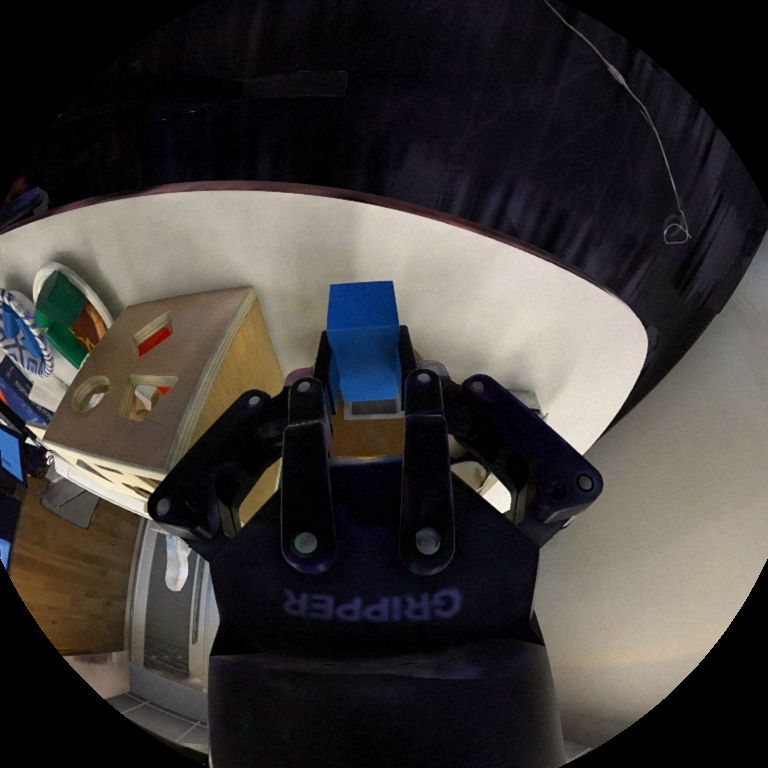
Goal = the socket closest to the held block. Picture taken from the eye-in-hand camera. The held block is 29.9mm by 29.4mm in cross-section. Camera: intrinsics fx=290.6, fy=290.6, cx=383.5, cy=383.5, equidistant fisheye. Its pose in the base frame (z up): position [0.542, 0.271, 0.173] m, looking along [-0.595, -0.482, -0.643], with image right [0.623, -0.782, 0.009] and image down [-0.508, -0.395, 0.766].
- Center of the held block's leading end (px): (368, 378)
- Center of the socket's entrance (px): (373, 391)
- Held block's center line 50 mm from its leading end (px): (363, 318)
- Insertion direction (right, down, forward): [-0.01, 0.47, 0.88]
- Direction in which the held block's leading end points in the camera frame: [0.01, 0.53, 0.85]
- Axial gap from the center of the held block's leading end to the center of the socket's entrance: 18 mm
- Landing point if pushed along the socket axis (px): (369, 392)
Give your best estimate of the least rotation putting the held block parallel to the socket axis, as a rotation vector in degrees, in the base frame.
[3, -3, -1]
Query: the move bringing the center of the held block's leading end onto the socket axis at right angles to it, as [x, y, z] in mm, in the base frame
[1.5, -1.7, -0.5]
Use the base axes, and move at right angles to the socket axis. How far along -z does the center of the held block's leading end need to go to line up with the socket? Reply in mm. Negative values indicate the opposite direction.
+1
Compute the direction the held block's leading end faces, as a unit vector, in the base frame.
[-0.77, -0.62, -0.14]
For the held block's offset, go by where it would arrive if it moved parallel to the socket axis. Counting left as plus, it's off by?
2 mm
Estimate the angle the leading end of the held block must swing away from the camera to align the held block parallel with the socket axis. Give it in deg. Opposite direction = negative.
+4
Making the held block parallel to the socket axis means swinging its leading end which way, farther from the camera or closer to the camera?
Farther
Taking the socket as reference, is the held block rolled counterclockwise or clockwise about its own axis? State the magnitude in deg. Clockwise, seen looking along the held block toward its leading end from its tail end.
Counterclockwise, 1°
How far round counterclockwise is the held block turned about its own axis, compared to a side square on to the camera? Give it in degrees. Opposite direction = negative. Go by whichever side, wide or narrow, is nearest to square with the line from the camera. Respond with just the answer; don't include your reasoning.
-2
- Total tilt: 4°
